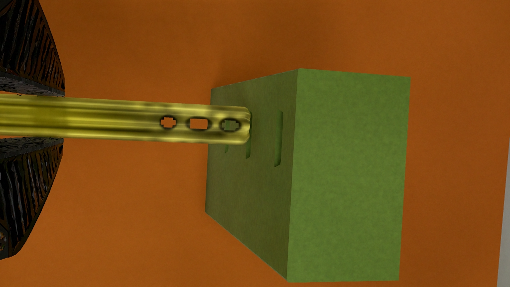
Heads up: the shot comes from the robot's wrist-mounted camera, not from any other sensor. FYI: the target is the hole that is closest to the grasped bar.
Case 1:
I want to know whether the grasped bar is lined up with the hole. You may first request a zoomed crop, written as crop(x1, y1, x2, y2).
crop(70, 20, 280, 230)
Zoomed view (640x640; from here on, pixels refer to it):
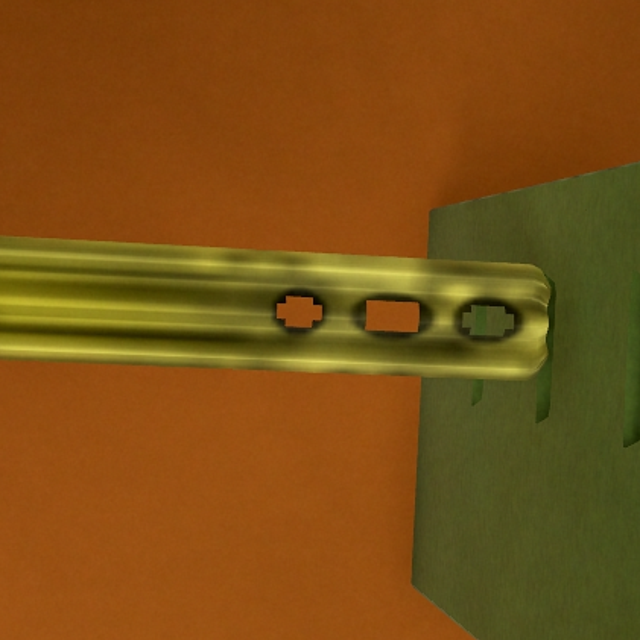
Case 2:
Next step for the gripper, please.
Tilt the grasped bar's tail end 2° closer to the camera, pivoting on its leading end. Move the grasped bar 3.1 mm down in the image and 10.4 mm farther from the camera. Then push it straight in.
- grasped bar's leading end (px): [547, 323]
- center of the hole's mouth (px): [545, 349]
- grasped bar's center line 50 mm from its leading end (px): [101, 302]
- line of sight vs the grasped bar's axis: 78°
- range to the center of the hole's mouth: 22.6 cm
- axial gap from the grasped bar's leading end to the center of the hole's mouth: 2.6 mm
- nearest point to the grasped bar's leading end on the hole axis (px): [524, 348]
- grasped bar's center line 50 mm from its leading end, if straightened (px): [101, 300]
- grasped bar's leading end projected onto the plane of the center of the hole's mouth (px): [569, 324]
